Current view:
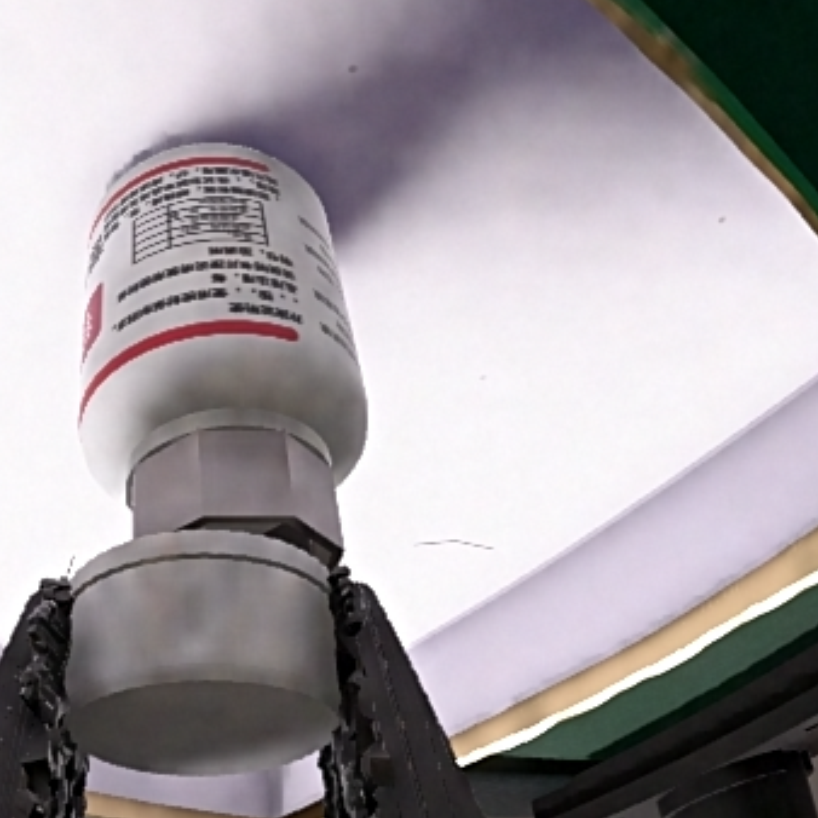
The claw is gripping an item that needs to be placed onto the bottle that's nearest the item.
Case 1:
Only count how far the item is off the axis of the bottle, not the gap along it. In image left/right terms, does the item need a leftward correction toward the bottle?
No

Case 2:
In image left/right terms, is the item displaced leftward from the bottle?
Yes

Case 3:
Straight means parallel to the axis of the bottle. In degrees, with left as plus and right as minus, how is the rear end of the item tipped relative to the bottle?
+2.0°

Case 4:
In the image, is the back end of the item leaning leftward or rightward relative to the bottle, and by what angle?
Leftward, 2.0°
